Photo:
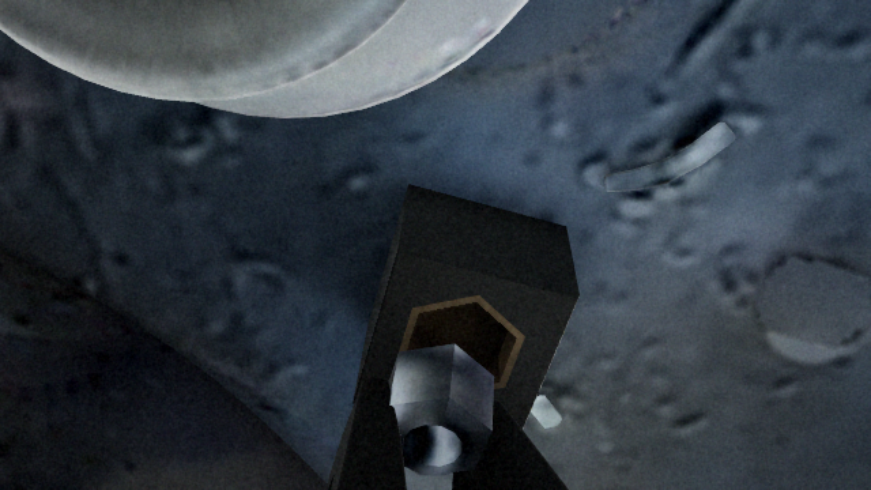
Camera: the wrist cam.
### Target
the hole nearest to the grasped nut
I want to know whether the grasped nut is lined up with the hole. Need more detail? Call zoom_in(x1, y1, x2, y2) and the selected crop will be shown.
zoom_in(300, 200, 580, 480)
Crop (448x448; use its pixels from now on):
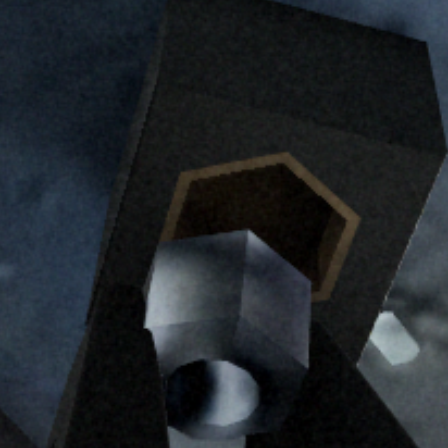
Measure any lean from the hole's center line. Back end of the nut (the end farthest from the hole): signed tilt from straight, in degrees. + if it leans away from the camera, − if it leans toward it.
6°
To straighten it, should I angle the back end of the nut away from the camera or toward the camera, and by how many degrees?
Toward the camera, 6 degrees
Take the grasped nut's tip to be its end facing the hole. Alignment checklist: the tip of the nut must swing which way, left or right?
left
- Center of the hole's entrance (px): (256, 237)
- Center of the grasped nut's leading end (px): (223, 293)
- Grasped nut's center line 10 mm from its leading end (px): (214, 372)
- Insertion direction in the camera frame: [0.04, -0.48, 0.88]
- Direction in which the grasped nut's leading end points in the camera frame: [0.08, -0.57, 0.82]
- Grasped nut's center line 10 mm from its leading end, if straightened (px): (219, 363)
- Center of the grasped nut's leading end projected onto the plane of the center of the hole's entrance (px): (226, 237)
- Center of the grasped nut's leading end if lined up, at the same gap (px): (254, 293)
